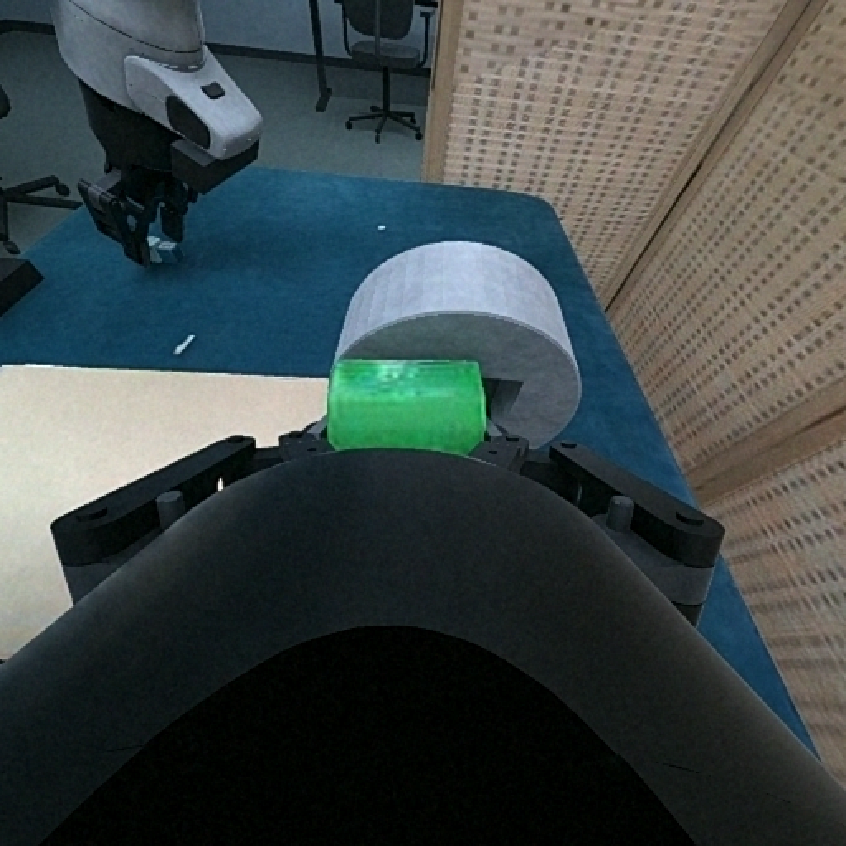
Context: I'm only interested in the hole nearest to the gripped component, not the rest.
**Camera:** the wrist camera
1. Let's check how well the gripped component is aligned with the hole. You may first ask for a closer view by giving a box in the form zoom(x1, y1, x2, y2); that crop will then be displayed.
zoom(240, 200, 620, 580)
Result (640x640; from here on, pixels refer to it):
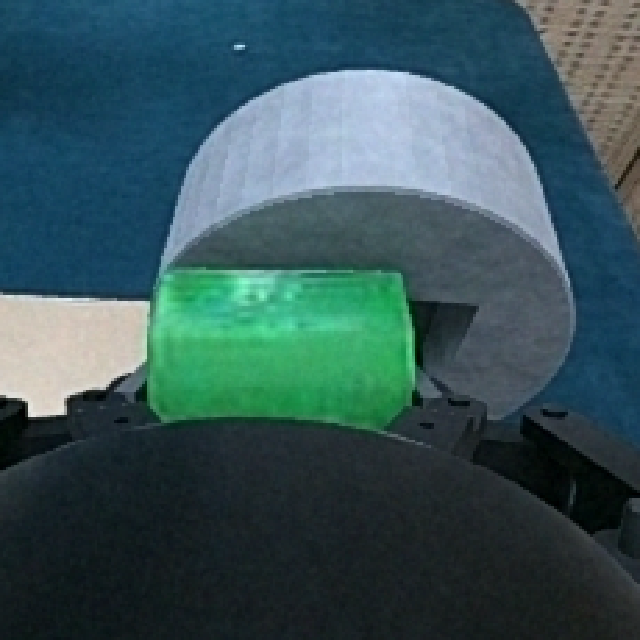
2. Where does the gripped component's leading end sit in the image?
x=283, y=352
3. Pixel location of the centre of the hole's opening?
x=355, y=358
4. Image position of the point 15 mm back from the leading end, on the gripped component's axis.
x=282, y=389
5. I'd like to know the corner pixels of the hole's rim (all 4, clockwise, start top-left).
x=261, y=285, x=479, y=305, x=427, y=413, x=259, y=400
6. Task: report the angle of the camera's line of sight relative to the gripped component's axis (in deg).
43
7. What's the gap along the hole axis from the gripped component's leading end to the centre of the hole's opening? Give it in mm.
10 mm
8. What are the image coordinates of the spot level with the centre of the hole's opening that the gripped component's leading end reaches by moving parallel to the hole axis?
x=285, y=325
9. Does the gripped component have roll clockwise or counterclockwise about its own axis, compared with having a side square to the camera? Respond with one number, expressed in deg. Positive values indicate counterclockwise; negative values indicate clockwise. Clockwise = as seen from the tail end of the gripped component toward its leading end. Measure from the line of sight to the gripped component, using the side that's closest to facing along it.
1
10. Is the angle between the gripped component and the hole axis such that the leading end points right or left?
left
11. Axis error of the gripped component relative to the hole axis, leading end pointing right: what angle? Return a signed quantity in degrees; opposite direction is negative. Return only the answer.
-4
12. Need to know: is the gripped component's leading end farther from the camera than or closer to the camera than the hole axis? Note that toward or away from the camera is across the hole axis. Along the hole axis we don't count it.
closer
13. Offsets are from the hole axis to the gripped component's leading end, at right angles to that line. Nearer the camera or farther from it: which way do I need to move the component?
Farther from it.
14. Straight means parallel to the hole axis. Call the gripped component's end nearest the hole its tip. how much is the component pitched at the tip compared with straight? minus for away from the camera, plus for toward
-9°
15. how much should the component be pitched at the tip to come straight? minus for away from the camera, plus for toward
+9°
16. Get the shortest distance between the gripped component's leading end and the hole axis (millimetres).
28
